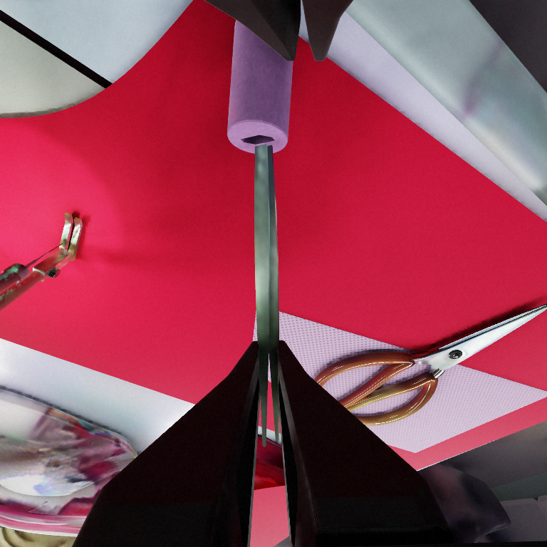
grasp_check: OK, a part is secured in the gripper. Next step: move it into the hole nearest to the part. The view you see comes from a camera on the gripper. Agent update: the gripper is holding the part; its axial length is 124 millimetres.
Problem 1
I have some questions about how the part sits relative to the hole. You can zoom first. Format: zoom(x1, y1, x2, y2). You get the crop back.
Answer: zoom(200, 90, 330, 220)
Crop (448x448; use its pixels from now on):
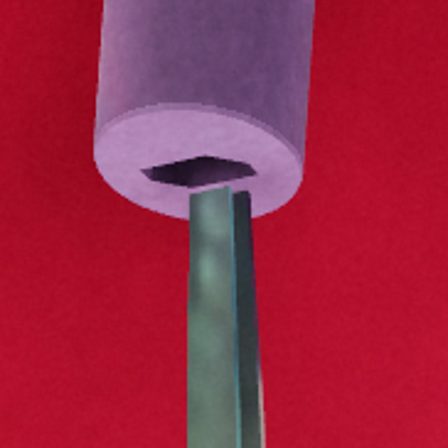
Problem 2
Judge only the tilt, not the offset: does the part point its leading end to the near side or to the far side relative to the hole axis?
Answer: near side
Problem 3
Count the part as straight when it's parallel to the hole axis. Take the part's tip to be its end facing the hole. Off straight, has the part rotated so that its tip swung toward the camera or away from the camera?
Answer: Toward the camera
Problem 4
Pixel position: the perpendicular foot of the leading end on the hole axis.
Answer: [197, 189]
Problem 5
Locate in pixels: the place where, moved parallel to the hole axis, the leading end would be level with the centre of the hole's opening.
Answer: [220, 173]
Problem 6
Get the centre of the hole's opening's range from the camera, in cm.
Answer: 11.0 cm
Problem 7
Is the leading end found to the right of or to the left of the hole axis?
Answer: right
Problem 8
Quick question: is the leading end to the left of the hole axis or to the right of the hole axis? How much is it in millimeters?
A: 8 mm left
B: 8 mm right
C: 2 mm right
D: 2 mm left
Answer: C
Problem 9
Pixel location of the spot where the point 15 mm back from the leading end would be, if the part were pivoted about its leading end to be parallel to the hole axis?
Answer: [210, 324]
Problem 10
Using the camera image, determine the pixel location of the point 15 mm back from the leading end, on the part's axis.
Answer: [222, 329]
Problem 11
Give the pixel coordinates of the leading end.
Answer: [219, 190]
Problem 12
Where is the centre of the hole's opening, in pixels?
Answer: [198, 172]
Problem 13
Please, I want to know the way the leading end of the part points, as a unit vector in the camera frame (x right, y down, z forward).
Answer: [-0.02, -1.00, -0.10]
